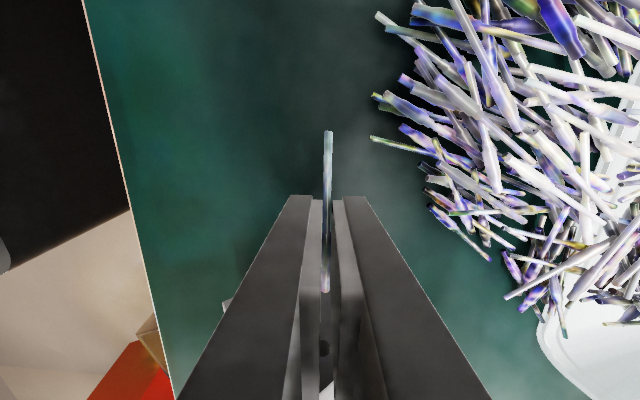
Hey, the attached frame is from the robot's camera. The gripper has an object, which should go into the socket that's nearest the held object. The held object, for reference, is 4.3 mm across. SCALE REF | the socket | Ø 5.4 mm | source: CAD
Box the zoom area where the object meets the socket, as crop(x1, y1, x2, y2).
crop(240, 170, 460, 390)
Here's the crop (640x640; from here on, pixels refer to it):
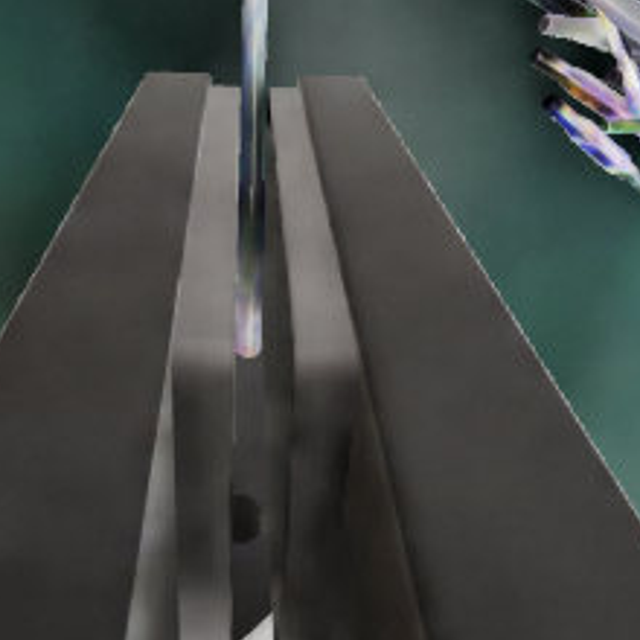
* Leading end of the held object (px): [247, 349]
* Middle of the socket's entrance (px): [239, 518]
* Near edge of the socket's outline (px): [238, 543]
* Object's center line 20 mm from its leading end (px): [250, 194]
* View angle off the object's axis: 49 degrees
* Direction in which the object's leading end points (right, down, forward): [-0.01, 0.95, 0.31]
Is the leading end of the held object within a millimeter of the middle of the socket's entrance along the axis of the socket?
No
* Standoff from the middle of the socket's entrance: 16.4 mm
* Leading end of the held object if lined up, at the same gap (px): [244, 412]
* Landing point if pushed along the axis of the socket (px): [243, 449]
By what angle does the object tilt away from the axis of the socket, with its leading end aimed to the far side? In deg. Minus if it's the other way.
-4
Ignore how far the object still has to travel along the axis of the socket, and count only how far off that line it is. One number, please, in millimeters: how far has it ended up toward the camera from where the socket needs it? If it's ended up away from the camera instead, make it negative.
-8.5 mm
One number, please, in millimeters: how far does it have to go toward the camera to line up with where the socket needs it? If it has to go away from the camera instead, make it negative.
+8.5 mm
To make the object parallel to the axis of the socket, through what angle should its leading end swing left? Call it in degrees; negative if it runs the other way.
1
